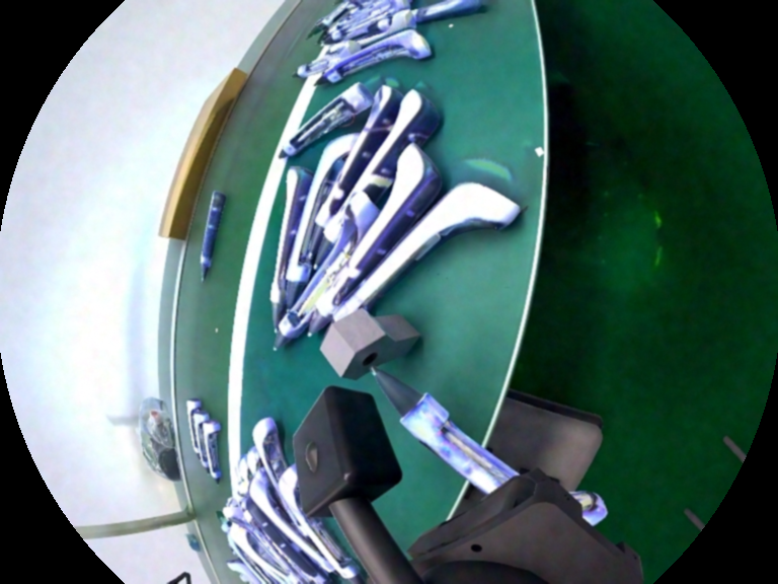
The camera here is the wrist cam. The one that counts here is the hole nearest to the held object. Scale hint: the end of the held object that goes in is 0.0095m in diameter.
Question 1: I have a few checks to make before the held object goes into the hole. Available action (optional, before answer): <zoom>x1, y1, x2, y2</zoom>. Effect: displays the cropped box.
<zoom>330, 320, 440, 430</zoom>
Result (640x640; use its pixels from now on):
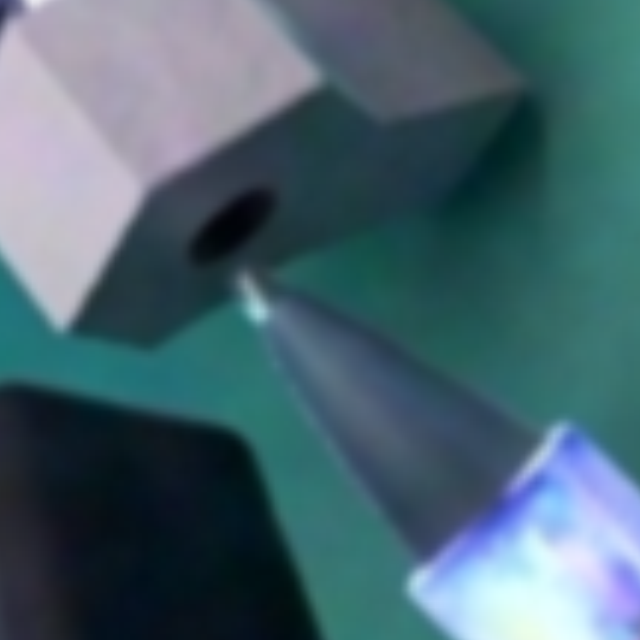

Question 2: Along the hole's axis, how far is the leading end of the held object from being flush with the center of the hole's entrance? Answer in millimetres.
3.6 mm

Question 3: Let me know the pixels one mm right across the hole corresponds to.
10.2

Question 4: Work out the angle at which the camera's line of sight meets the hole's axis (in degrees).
69 degrees

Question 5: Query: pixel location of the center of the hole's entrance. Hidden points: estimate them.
[232, 227]

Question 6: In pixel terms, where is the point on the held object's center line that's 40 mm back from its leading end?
[546, 544]

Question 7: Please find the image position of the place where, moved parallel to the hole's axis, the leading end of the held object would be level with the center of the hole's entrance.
[214, 244]

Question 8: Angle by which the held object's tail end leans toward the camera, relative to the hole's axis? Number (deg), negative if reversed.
-11

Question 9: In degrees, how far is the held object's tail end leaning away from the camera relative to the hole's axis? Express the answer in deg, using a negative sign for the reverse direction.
+11

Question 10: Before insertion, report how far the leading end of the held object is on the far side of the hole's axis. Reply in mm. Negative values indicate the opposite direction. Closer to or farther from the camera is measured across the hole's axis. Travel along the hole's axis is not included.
+0.4

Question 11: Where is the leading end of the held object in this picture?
[236, 270]

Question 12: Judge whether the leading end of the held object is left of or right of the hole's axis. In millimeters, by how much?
left, 2.4 mm

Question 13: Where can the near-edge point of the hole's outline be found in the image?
[218, 210]

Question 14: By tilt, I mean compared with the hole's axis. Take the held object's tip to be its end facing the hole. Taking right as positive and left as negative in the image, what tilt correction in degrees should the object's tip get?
7°

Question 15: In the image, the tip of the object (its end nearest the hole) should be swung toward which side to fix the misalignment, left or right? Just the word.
right
